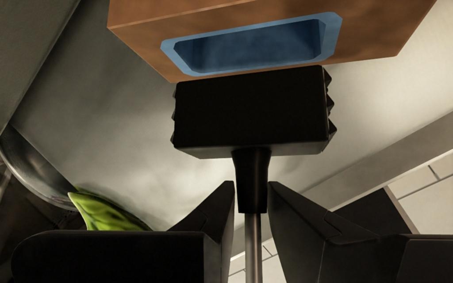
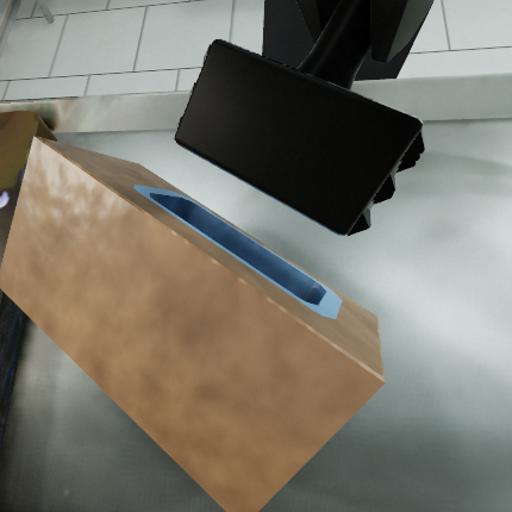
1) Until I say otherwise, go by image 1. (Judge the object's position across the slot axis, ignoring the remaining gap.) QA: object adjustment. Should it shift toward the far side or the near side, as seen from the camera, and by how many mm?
Far side, 1.8 mm
